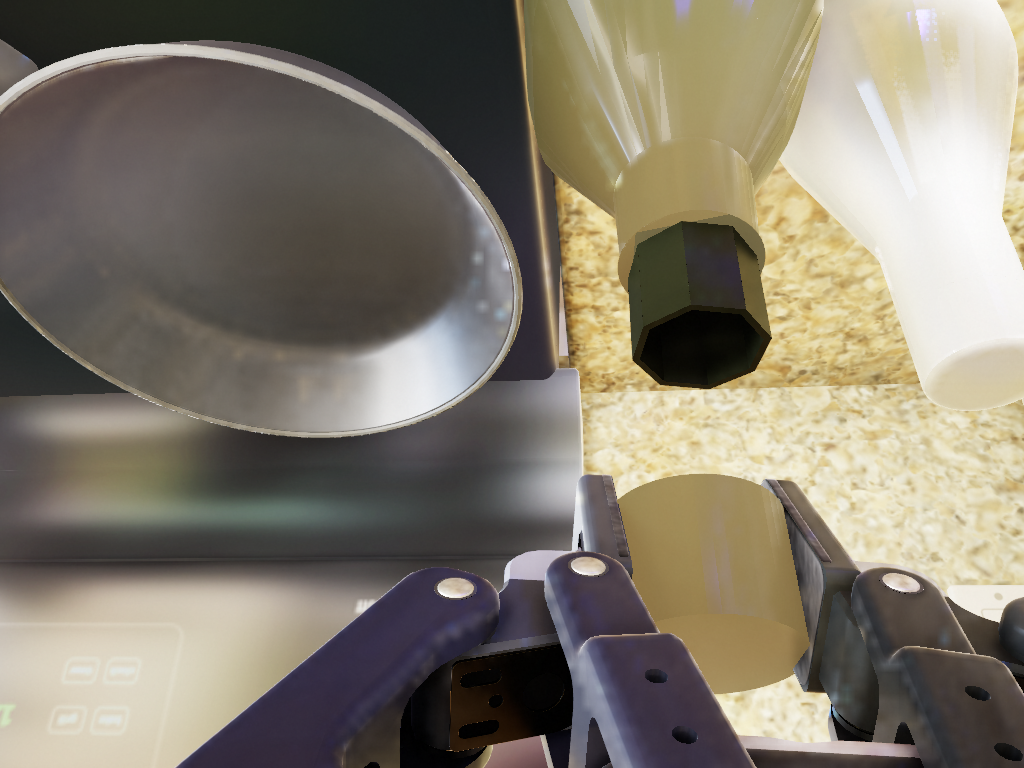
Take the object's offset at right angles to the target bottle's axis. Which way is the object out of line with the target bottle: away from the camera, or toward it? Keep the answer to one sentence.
It is out of line away from the camera.
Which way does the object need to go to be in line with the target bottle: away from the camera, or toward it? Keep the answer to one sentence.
It needs to go toward the camera.
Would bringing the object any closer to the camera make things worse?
No
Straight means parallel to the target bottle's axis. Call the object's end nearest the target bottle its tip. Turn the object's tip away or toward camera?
toward
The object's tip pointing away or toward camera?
away
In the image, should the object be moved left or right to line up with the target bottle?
Right
